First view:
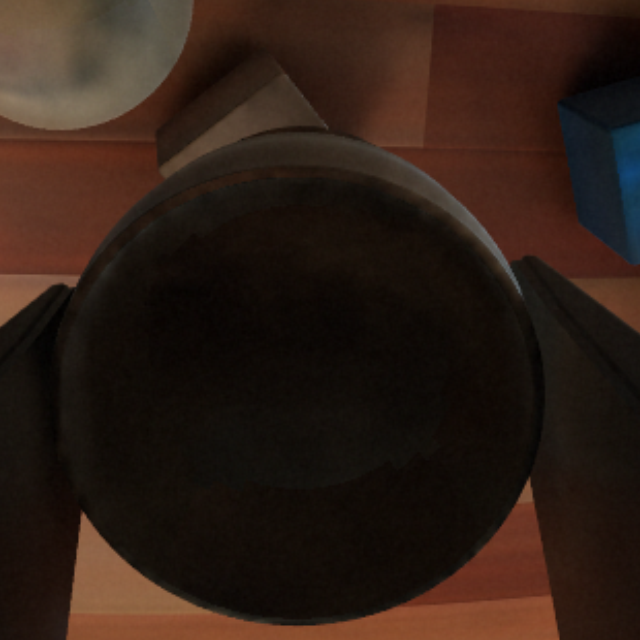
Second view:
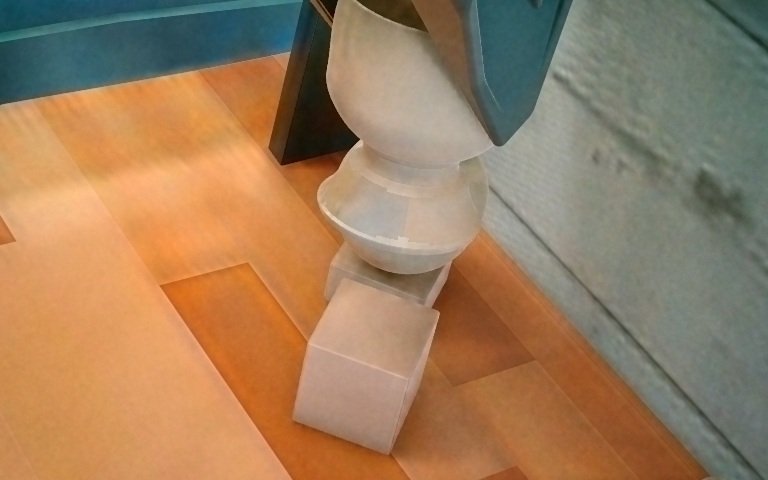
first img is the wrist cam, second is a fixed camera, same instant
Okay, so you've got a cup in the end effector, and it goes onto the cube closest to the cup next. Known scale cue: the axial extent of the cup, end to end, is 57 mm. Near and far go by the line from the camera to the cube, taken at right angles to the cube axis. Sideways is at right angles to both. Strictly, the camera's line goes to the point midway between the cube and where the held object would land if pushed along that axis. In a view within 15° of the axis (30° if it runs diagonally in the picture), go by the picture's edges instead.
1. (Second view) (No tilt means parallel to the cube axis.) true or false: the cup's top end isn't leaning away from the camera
false
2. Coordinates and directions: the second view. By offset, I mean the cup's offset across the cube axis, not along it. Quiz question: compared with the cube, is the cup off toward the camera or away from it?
Toward it
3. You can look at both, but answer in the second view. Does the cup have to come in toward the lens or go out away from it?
out
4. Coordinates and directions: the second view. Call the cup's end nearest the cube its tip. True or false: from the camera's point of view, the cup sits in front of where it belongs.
True
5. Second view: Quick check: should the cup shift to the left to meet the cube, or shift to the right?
It should shift to the right.
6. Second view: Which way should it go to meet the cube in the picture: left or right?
Right
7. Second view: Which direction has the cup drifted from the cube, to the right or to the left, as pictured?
It has drifted to the left.
